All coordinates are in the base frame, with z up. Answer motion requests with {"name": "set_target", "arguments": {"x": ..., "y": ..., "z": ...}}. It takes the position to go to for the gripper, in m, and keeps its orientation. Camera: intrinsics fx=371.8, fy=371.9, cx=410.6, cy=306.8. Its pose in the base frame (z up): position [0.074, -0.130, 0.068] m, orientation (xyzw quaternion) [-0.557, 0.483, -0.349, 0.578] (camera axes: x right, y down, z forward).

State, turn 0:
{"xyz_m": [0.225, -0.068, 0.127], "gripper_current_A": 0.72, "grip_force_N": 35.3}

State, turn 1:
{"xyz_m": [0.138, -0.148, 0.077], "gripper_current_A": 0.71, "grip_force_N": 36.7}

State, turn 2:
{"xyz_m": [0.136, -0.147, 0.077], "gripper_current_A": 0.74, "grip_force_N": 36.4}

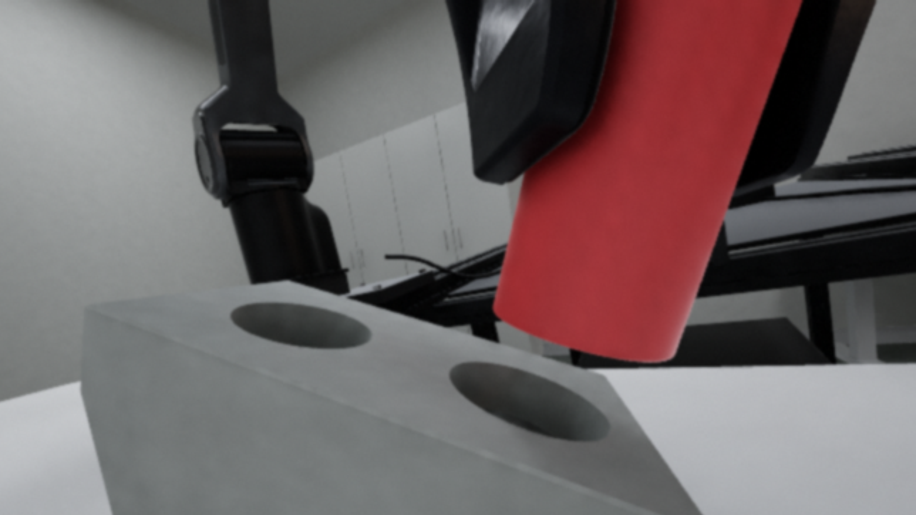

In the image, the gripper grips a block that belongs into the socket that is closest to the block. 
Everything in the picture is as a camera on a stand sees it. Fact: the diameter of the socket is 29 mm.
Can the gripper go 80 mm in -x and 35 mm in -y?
{"name": "set_target", "arguments": {"x": 0.056, "y": -0.182, "z": 0.077}}
